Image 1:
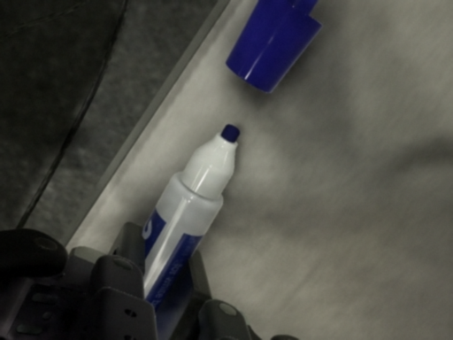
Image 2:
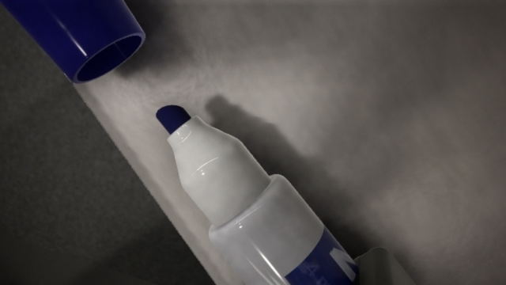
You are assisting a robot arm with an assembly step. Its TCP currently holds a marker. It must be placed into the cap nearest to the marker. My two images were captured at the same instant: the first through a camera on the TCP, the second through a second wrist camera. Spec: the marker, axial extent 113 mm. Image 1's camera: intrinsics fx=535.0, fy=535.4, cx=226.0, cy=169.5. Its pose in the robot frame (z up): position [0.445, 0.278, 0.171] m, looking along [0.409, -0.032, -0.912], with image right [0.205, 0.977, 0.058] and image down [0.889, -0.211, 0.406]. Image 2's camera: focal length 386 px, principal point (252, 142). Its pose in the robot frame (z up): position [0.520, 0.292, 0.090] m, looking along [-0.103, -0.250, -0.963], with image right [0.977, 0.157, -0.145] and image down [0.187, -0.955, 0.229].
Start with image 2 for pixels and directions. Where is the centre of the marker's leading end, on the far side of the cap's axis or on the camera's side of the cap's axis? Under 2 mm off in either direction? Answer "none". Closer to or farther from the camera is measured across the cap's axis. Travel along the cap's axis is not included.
Camera's side
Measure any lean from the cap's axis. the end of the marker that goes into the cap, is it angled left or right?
left
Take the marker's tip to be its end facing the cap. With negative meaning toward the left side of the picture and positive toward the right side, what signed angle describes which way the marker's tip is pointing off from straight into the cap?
-2°
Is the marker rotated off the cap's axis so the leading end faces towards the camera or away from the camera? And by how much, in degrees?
Away, 3°
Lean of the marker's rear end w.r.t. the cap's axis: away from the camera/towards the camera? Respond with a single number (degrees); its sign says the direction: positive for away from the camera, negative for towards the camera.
-3
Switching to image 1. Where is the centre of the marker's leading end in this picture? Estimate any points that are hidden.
(235, 125)
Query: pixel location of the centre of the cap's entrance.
(248, 77)
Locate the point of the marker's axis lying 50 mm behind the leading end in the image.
(156, 260)
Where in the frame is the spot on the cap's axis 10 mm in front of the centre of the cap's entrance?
(229, 106)
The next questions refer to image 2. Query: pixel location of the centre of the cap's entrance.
(110, 58)
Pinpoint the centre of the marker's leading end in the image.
(161, 108)
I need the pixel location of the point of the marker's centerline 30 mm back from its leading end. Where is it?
(270, 240)
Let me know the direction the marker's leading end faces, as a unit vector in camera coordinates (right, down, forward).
[-0.63, -0.78, -0.06]
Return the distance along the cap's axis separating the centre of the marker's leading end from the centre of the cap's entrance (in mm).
12.9 mm
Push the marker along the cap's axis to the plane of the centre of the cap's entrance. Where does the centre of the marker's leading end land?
(114, 46)
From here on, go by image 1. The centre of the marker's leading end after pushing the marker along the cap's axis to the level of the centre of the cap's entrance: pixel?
(260, 87)
